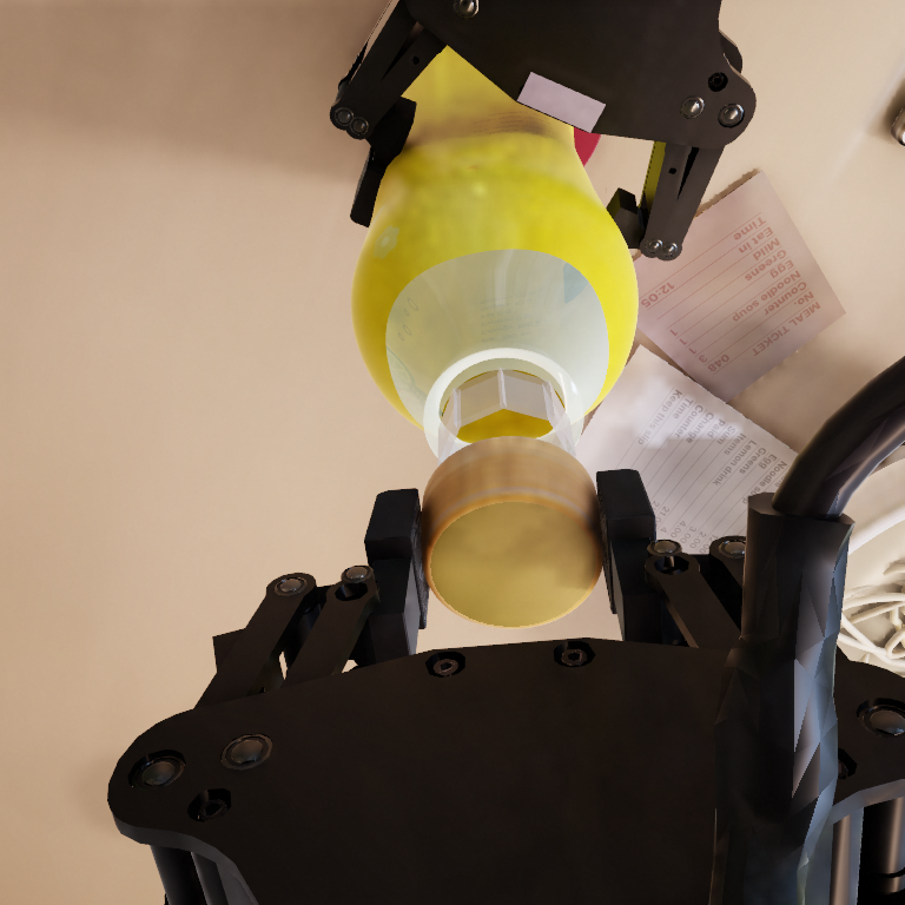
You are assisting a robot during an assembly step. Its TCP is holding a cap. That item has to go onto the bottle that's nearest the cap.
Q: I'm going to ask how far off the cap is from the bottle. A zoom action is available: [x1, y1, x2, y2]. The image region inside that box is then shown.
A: [330, 340, 650, 660]
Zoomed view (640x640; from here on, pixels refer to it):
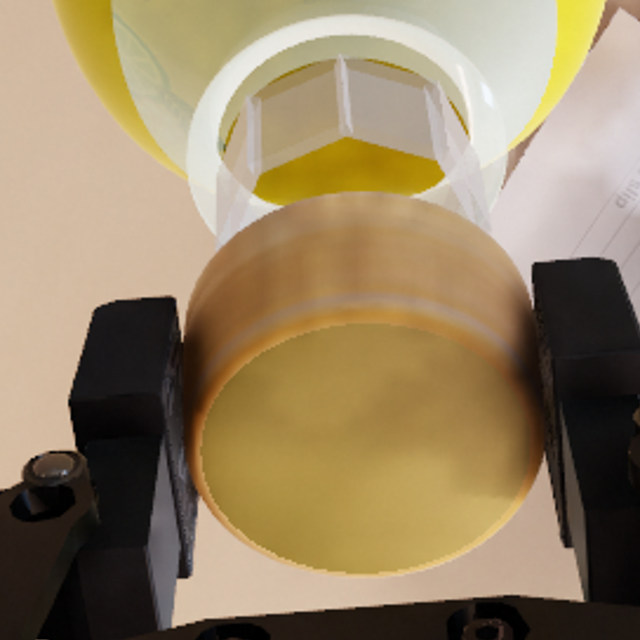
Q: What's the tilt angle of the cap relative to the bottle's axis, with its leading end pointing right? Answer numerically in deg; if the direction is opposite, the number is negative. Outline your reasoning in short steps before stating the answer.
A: Leading end at (358,333)
10 mm back along its center line: (362,405)
If it were straight, that would be at (364,405)
The difference has a component of 1.7 px left
At about 11.63 px/mm, that's 1.7 / 11.63 = 0.1 mm
Its back end leans asin(0.1 / 10) = 1° that way, so its leading end points right
Final answer: +1
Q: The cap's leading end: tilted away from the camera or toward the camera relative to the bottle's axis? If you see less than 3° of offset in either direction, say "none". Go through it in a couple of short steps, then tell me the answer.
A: Leading end at (358,333)
10 mm back along its center line: (362,405)
If it were straight, that would be at (364,405)
The difference has a component of 0.5 px toward the camera
At about 8.93 px/mm, that's 0.5 / 8.93 = 0.1 mm
Its back end leans asin(0.1 / 10) = 1° that way, so its leading end points away from the camera
Final answer: none
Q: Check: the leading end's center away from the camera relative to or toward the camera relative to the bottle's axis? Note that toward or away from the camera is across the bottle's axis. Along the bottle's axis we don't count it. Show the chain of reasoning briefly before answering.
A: Leading end at (358,333), bottle at (352,240)
Gap along the axis ≈ 11.7 mm
Pushed straight on, it lands at (352,257)
Its miss has a component of 16.4 px away from the camera
Scale that way ≈ 8.59 px/mm
Offset = 16.4 / 8.59 = 1.9 mm
Final answer: away
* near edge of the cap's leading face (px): (347,188)
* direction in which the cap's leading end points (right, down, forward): [0.01, -0.57, 0.82]
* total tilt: 1°
